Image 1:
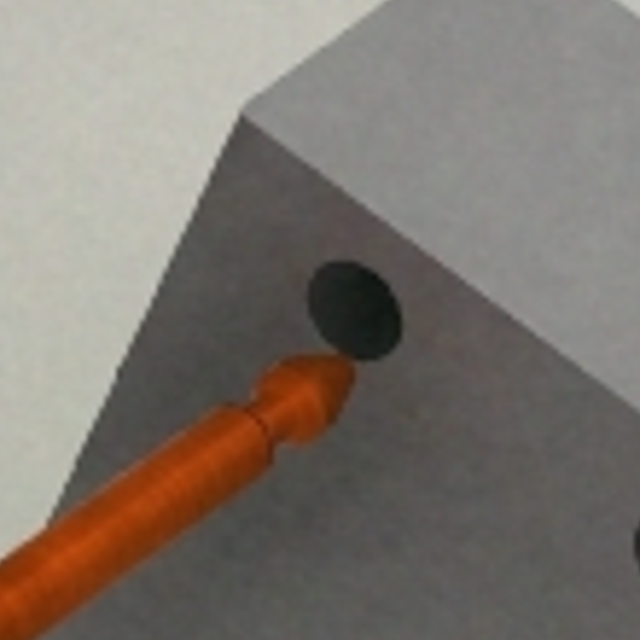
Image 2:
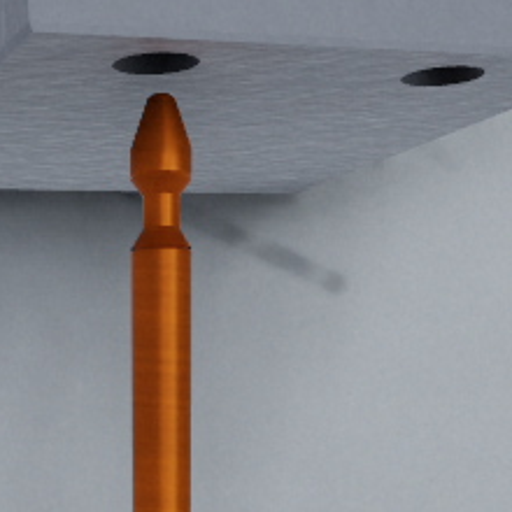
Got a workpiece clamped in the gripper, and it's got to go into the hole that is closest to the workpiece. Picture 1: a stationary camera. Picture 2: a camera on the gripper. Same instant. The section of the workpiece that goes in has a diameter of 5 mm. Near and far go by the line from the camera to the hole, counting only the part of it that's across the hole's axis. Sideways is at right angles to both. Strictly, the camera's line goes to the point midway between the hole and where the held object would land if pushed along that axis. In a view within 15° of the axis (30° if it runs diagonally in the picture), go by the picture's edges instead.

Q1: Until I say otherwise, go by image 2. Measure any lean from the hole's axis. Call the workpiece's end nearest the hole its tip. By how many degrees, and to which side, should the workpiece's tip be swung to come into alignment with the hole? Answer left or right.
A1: 2 degrees, left
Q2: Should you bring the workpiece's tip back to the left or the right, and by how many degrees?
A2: The left, 2°
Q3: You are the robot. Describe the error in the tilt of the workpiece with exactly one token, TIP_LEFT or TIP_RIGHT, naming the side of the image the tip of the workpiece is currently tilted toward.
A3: TIP_RIGHT
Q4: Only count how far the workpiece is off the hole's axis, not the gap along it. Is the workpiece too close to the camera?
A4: No.
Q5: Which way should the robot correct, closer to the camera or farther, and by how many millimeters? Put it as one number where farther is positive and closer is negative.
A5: -3.1 mm
